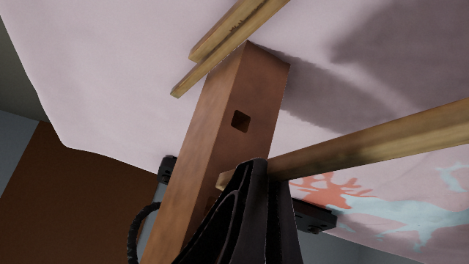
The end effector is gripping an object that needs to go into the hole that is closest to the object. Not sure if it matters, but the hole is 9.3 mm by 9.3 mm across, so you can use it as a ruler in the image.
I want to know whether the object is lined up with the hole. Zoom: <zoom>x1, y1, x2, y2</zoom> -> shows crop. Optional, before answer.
<zoom>150, 140, 270, 260</zoom>
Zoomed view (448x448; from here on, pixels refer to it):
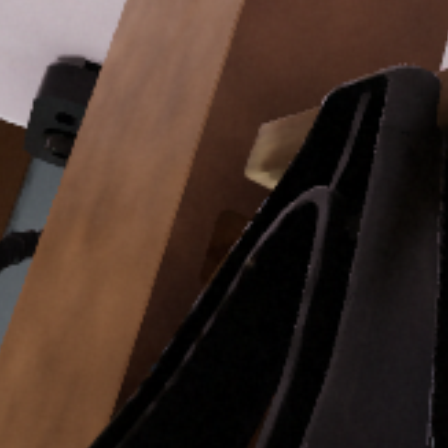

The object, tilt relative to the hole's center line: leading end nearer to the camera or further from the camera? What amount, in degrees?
0 deg

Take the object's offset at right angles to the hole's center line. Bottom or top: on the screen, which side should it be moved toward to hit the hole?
bottom

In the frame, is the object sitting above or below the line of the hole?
Above

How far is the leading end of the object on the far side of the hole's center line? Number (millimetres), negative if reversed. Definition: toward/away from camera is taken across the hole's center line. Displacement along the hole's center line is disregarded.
1.9

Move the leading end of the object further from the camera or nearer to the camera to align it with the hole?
Nearer

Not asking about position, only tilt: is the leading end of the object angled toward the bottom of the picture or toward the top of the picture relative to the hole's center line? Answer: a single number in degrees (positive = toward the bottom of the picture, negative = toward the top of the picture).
-1
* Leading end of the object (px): (273, 161)
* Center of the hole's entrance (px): (243, 258)
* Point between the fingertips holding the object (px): (423, 101)
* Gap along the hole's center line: 8.3 mm
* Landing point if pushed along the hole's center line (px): (239, 171)
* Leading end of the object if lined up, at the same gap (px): (278, 252)
